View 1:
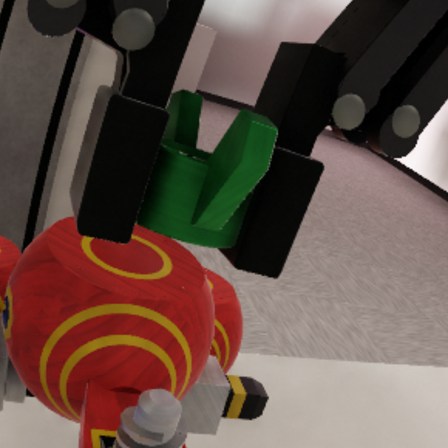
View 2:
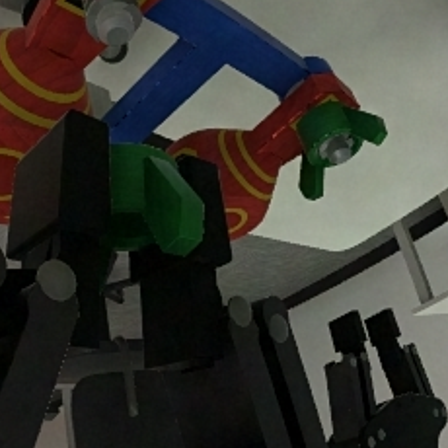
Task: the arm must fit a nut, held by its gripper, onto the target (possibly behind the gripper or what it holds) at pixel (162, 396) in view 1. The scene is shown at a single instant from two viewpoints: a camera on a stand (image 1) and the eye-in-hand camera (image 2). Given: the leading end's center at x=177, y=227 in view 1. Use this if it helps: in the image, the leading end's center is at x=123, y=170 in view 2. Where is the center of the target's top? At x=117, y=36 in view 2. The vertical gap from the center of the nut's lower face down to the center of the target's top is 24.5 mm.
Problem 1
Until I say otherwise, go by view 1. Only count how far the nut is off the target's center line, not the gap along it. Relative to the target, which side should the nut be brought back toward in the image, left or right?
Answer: Right
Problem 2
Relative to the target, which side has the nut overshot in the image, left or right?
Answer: Left
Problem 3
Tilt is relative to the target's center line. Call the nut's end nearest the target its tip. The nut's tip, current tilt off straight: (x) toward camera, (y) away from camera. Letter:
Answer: x
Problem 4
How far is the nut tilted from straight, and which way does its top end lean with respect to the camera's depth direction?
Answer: 8 degrees, top end away from the camera
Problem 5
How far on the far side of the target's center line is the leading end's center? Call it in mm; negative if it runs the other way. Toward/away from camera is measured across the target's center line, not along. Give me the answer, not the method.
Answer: 6.4
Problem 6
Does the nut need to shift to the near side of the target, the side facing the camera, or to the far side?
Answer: near
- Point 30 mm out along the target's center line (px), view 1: x=216, y=215
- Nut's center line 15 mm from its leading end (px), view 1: x=210, y=127
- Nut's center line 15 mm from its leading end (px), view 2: x=126, y=255
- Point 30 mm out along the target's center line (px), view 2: x=144, y=169
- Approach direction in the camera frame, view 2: [-0.12, -0.82, 0.56]
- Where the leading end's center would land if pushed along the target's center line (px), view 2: x=105, y=67
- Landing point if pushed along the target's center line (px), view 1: x=138, y=366
